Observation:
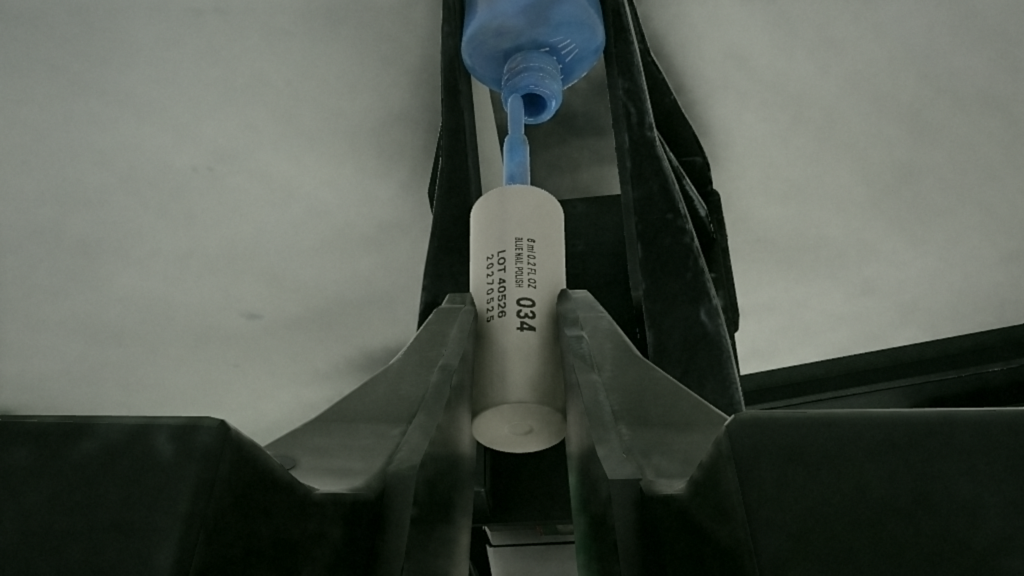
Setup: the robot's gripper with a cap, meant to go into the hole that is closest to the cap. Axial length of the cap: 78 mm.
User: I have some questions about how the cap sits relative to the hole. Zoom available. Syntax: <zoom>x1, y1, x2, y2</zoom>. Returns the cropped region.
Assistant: <zoom>440, 60, 590, 210</zoom>
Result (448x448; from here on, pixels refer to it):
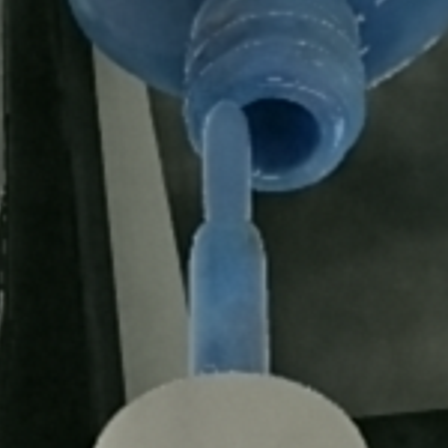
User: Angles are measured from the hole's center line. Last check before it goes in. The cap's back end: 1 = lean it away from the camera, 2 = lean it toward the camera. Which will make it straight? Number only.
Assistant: 1
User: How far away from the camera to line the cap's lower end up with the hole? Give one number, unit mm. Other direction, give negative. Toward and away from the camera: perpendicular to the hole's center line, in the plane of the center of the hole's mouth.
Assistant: 3
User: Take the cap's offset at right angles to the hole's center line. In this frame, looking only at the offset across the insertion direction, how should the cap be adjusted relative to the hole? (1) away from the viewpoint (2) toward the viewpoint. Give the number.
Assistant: 1
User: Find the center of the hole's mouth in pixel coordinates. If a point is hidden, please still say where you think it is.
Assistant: (273, 135)
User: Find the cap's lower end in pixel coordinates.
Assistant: (226, 108)
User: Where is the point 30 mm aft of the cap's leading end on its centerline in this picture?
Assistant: (229, 420)
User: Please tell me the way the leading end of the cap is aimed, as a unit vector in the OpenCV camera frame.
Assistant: [0.00, -0.77, 0.63]
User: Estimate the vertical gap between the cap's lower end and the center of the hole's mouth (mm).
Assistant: 1 mm
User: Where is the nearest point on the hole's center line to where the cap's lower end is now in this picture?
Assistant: (273, 145)
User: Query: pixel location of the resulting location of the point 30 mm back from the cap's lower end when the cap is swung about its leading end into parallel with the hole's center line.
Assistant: (220, 431)
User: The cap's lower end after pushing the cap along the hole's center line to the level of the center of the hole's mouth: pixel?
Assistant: (226, 97)
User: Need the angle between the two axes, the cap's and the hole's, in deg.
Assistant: 2°
